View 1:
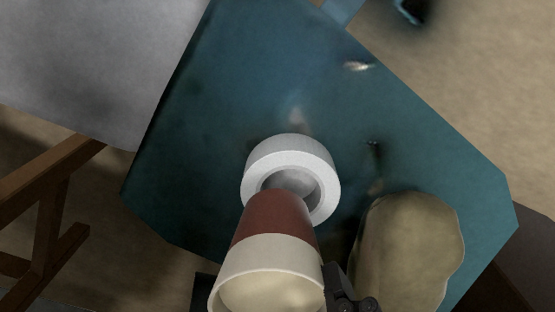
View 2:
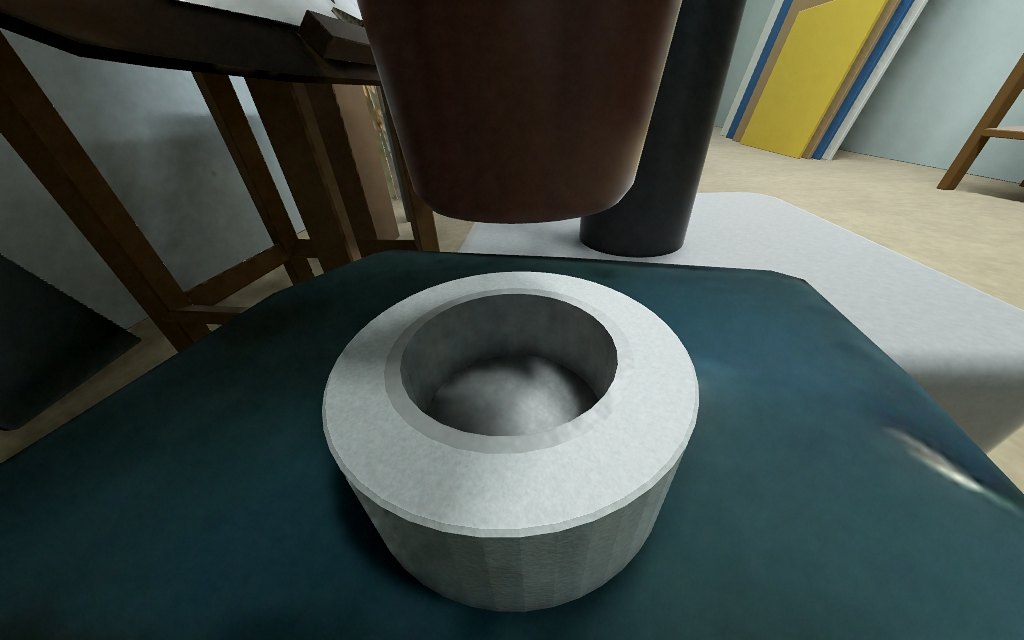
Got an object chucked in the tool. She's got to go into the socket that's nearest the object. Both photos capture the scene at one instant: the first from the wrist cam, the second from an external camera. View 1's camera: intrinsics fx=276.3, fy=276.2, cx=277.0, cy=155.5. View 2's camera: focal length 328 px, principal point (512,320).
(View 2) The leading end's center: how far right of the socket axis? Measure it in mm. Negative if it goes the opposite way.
+5
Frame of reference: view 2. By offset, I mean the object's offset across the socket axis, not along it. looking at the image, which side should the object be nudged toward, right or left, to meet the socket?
left
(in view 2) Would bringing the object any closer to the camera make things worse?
No
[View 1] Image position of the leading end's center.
(276,212)
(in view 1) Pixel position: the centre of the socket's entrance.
(290,195)
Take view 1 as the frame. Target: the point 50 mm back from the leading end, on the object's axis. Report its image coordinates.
(273,270)
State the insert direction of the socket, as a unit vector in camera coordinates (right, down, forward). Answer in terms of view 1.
[0.02, -0.48, 0.87]
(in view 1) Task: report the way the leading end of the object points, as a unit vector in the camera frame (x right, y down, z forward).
[0.03, -0.47, 0.88]
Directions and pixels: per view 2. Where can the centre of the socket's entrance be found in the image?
(508,346)
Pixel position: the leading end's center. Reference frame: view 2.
(522,193)
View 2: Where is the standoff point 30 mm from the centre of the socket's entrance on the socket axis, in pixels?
(499,225)
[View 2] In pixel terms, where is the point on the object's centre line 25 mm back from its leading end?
(519,48)
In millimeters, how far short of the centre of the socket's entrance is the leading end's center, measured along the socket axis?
33 mm
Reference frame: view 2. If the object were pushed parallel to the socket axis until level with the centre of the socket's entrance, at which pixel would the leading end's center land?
(525,315)
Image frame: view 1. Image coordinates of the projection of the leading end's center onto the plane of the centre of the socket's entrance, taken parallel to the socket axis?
(277,186)
